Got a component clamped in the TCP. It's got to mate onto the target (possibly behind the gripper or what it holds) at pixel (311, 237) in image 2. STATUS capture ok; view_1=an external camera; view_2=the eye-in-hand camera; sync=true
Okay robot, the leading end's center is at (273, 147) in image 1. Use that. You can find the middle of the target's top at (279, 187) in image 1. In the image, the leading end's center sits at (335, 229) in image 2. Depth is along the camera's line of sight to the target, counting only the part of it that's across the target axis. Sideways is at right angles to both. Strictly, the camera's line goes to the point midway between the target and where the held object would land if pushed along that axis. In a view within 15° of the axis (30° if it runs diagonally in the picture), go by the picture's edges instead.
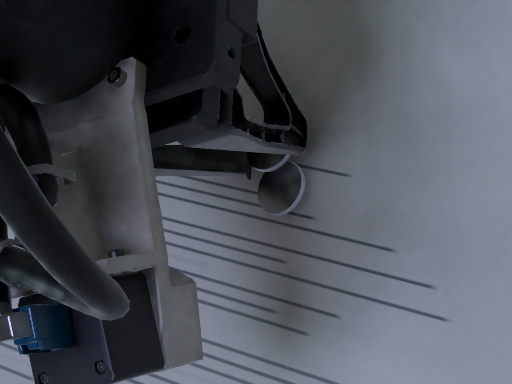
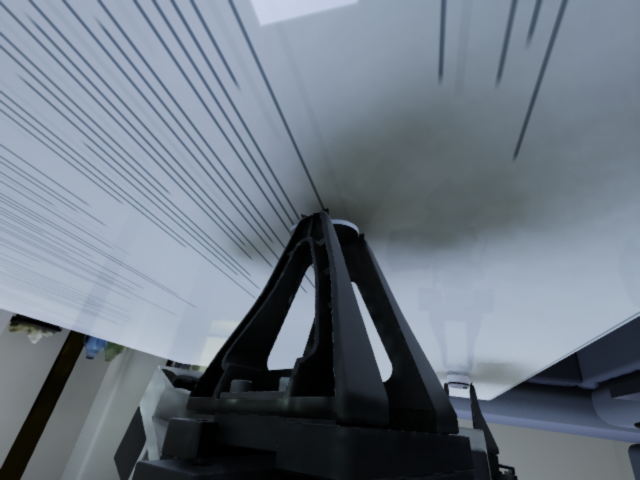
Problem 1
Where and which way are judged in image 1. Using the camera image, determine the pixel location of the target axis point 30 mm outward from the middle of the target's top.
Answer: (225, 160)
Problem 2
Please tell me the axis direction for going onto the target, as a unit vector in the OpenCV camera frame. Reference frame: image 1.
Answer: [0.62, 0.30, 0.73]
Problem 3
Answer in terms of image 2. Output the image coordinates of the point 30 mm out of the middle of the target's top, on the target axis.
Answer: (300, 300)
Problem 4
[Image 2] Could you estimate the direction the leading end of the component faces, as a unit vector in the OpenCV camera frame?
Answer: [0.03, -0.87, 0.49]
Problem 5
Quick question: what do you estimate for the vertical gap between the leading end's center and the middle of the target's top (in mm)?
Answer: 0.9 mm
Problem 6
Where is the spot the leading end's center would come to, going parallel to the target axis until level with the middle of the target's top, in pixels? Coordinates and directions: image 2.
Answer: (335, 228)
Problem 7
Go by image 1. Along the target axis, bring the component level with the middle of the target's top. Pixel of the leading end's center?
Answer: (275, 148)
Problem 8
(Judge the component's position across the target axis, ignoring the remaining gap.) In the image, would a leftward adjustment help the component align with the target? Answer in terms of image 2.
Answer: Yes
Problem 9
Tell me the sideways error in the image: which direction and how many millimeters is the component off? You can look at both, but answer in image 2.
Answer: Right, 10.0 mm
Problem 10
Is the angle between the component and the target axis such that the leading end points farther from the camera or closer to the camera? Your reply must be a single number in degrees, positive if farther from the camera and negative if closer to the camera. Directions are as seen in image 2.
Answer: 1
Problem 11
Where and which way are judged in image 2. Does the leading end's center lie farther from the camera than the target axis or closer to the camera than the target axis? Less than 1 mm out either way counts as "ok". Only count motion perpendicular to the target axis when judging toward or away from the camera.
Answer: Closer
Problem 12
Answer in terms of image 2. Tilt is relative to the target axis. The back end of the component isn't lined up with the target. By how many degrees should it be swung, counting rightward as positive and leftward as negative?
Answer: -6°
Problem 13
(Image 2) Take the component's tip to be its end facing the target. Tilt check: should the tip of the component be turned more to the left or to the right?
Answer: right
